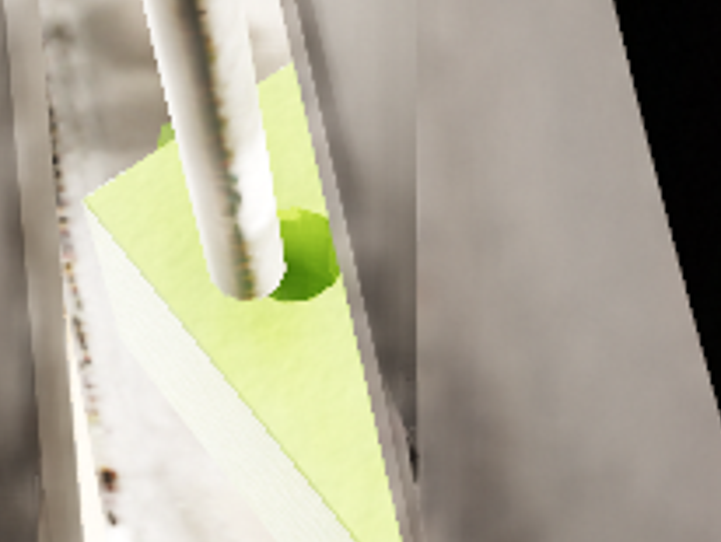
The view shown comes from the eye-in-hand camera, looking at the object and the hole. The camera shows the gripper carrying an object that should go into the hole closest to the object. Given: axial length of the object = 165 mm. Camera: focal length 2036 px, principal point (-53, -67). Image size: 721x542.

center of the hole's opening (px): (290, 254)
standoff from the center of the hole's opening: 8.5 mm
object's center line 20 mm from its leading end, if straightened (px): (228, 153)
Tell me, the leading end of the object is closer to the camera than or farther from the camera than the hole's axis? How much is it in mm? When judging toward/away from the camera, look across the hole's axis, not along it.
5.2 mm closer
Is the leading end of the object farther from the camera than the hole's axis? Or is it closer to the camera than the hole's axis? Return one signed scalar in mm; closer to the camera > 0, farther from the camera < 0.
5.2
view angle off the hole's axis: 28°
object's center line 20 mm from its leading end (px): (229, 174)
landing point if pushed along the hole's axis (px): (253, 308)
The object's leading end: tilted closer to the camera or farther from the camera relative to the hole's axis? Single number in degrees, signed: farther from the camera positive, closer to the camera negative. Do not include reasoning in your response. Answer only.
6
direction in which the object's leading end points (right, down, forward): [0.20, 0.52, 0.83]
